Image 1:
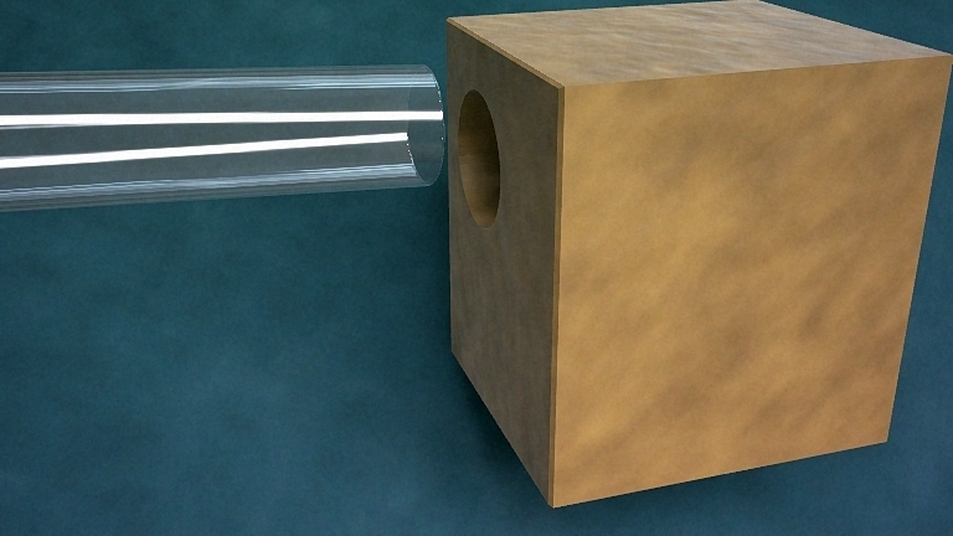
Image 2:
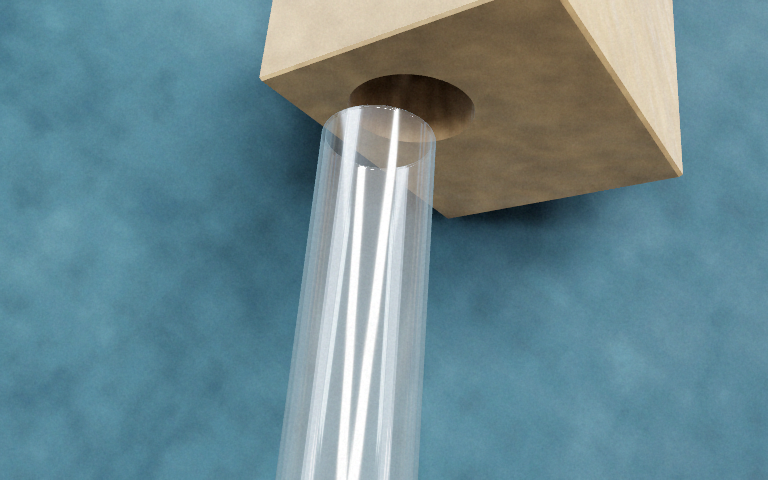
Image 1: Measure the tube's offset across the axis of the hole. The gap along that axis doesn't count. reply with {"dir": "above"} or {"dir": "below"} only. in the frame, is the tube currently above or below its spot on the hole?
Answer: {"dir": "above"}
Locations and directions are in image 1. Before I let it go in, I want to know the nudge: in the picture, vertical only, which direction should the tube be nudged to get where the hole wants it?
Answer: Down
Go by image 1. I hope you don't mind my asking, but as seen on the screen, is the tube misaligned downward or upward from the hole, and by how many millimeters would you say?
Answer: Upward, 6 mm
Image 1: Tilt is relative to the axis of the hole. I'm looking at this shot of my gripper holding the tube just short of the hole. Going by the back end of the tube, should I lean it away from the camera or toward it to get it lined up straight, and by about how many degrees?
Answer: Away from the camera, 4°
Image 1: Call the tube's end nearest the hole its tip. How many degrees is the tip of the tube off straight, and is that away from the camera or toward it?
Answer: 4°, away from the camera
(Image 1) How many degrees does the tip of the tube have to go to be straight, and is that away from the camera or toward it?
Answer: 4°, toward the camera
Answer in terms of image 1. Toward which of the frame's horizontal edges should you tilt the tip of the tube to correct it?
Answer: Toward the top edge
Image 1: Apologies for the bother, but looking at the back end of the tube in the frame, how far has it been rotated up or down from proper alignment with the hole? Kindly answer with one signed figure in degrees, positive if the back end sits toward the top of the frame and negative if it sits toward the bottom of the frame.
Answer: +3°
